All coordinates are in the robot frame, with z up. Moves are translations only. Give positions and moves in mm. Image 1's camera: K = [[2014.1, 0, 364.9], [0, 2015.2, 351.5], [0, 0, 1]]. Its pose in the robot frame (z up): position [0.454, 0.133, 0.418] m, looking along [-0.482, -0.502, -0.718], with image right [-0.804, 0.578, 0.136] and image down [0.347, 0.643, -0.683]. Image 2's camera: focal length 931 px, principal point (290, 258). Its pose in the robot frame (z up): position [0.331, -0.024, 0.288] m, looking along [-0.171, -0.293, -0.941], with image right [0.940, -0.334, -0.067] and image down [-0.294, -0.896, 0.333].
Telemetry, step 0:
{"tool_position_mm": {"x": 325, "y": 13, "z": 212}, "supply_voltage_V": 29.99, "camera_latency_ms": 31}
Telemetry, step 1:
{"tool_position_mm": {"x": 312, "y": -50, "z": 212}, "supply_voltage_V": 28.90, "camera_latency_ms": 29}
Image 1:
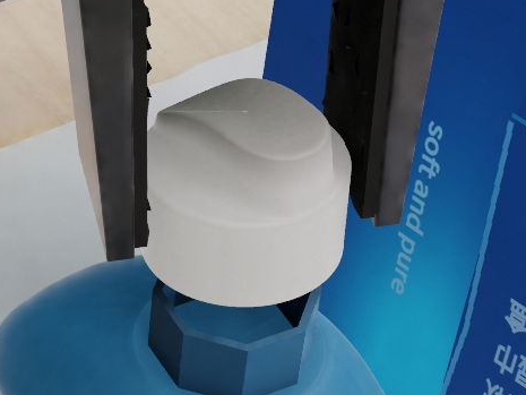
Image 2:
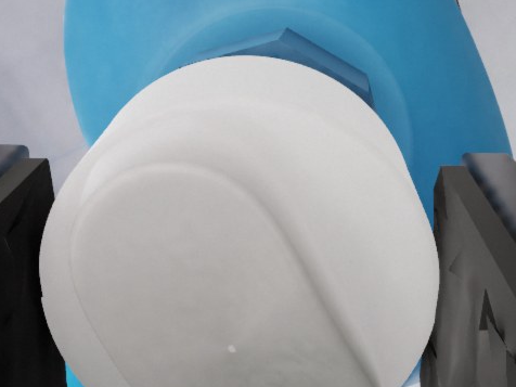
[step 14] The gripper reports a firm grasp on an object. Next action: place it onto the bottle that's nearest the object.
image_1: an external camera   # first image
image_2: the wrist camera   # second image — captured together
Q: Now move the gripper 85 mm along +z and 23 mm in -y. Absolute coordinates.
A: {"x": 312, "y": -73, "z": 297}

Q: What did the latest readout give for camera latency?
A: 29 ms

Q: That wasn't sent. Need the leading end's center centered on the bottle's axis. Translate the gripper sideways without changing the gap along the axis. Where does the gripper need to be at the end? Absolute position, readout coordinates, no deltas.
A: {"x": 313, "y": -48, "z": 212}
